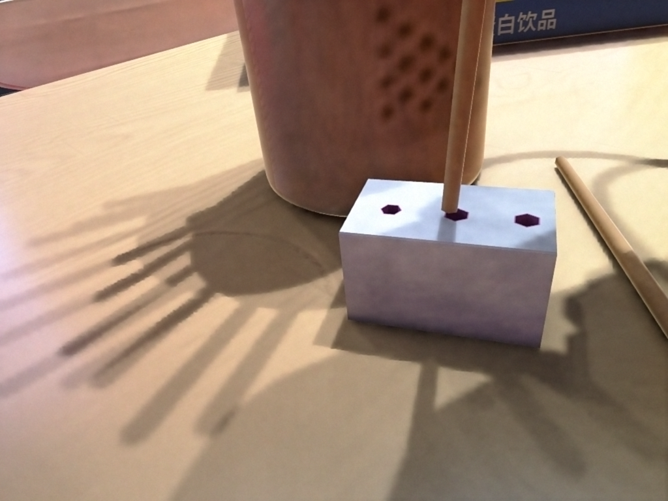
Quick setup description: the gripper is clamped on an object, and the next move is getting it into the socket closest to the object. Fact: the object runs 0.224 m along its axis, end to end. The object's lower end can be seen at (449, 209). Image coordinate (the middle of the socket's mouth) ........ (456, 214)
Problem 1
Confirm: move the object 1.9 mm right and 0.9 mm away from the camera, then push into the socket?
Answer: No. Tilt the object's tail end 4.0° left, pivoting on its leading end. Then make that move, and slide it straight in.
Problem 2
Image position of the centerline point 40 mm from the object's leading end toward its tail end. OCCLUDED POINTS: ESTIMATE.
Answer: (467, 55)
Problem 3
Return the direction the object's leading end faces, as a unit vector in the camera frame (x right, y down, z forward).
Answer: [0.02, 0.83, 0.56]
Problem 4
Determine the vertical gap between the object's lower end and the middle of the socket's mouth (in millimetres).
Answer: 2.2 mm
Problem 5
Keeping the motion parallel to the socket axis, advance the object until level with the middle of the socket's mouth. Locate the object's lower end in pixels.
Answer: (449, 216)
